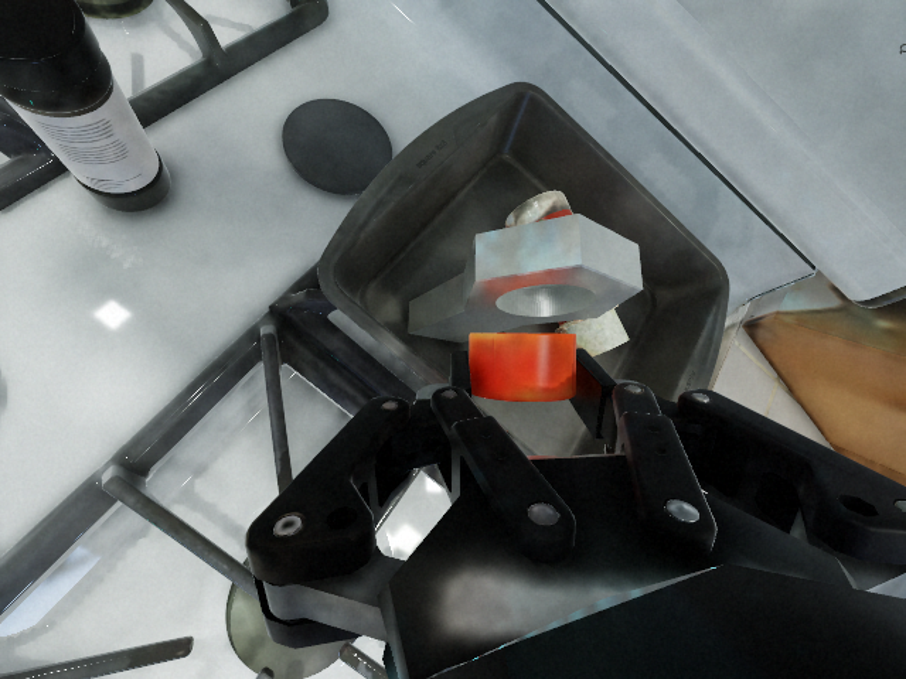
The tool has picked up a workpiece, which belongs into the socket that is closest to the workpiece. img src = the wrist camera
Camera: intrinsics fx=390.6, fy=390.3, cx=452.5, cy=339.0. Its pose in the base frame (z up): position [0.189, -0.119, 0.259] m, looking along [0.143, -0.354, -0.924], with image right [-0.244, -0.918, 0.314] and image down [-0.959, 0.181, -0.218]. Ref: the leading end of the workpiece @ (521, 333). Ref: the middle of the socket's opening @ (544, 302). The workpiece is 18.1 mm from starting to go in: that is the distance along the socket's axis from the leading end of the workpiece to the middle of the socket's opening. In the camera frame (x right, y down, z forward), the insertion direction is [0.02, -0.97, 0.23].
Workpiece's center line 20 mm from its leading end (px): (521, 382)
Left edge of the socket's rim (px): (496, 304)
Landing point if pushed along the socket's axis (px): (520, 291)

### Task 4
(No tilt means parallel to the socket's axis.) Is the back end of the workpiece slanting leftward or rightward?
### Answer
It slants leftward.

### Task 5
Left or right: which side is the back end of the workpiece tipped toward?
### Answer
Left

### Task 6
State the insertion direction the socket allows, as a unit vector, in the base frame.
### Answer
[0.96, -0.27, 0.00]

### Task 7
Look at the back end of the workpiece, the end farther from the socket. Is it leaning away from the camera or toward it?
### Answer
Away

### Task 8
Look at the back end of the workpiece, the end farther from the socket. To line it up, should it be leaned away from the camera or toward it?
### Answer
Toward it

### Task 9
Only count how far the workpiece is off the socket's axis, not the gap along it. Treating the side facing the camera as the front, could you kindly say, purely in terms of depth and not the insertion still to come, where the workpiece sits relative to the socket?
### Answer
In front of it

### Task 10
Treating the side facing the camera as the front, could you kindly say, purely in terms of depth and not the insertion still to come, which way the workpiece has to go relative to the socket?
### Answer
Toward the back

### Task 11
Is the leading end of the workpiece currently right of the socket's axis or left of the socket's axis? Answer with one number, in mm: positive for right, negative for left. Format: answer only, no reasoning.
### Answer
-10

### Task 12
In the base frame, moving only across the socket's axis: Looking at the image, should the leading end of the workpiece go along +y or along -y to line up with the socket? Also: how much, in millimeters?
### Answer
-y, 16 mm

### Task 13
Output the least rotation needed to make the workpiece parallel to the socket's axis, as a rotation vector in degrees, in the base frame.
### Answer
[4, 13, -5]
